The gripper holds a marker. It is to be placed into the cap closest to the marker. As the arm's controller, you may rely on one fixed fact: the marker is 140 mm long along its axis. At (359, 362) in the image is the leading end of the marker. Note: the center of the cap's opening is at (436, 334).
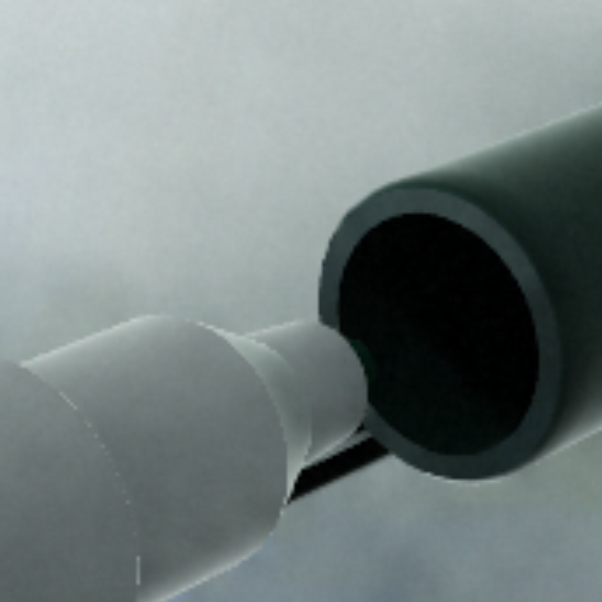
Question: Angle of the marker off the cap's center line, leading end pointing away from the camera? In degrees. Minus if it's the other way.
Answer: 5
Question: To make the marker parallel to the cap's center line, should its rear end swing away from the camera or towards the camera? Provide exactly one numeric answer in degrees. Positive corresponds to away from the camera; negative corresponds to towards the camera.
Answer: 5
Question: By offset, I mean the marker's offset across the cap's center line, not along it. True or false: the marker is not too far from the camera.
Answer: False
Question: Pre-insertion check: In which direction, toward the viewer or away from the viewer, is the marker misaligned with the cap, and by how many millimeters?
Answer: Away from the viewer, 4.1 mm
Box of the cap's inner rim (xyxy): [340, 213, 539, 454]
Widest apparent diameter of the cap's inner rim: 253 px
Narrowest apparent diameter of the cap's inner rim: 187 px
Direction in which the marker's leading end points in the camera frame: [0.63, -0.25, 0.74]
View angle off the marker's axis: 39 degrees
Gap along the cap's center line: 2.2 mm
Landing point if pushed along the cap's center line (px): (384, 351)
